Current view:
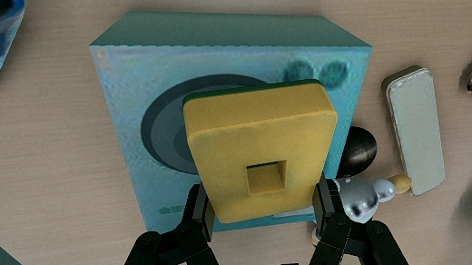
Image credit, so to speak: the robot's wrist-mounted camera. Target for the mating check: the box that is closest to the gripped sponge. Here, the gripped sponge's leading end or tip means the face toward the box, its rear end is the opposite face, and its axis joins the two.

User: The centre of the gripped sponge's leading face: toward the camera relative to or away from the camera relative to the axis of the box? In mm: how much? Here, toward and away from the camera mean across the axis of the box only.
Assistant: toward, 19.3 mm

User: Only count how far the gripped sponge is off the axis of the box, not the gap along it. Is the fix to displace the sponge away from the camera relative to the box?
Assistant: Yes

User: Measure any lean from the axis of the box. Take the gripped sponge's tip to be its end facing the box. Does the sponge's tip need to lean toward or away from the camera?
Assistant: It needs to lean away from the camera.

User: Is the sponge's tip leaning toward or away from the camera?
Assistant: It's leaning toward the camera.
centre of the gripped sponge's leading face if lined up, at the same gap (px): (246, 175)
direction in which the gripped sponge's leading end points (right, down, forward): [-0.22, -0.83, 0.52]
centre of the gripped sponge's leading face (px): (258, 148)

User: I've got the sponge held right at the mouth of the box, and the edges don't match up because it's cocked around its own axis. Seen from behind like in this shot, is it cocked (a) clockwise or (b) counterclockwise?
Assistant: b

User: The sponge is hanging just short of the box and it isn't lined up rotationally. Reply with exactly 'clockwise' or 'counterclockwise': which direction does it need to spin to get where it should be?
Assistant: clockwise
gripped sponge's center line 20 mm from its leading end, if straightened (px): (263, 168)
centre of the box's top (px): (243, 158)
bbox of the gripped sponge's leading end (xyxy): [178, 74, 325, 194]
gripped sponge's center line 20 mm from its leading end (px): (264, 176)
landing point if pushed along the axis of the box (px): (254, 132)
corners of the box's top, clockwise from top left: (80, 43), (371, 45), (328, 218), (150, 240)
